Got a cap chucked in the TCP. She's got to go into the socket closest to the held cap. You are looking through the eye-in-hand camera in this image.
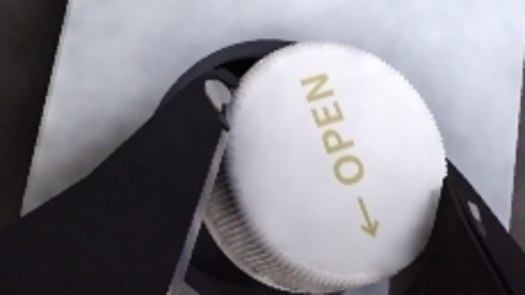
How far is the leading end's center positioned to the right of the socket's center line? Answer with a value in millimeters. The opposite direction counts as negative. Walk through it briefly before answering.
Leading end at (298, 176), socket at (273, 172)
Gap along the axis ≈ 5.1 mm
Pushed straight in, it lands at (288, 173)
Its miss has a component of 15.5 px to the right
Scale that way ≈ 6.7 px/mm
Offset = 15.5 / 6.7 = 2.3 mm
So: 2.3
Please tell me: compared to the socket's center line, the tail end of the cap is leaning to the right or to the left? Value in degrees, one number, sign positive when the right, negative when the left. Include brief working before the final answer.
Leading end at (298, 176)
10 mm back along its center line: (324, 162)
If it were straight, that would be at (319, 181)
The difference has a component of 6.2 px to the right
At about 7.59 px/mm, that's 6.2 / 7.59 = 0.8 mm
Its tail end leans asin(0.8 / 10) = 5° that way, so its leading end points to the left
So: 5
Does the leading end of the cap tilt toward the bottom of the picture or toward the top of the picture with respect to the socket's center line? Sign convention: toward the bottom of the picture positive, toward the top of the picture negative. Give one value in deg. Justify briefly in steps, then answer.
Leading end at (298, 176)
10 mm back along its center line: (324, 162)
If it were straight, that would be at (319, 181)
The difference has a component of 18.7 px toward the top of the picture
At about 8.14 px/mm, that's 18.7 / 8.14 = 2.3 mm
Its tail end leans asin(2.3 / 10) = 13° that way, so its leading end points toward the bottom of the picture
So: 13
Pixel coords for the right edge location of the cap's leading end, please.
(396, 176)
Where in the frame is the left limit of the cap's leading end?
(192, 175)
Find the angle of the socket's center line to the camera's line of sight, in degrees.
14
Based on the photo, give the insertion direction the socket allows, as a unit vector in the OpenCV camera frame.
[-0.16, 0.20, 0.97]
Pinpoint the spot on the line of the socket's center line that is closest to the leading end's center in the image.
(281, 175)
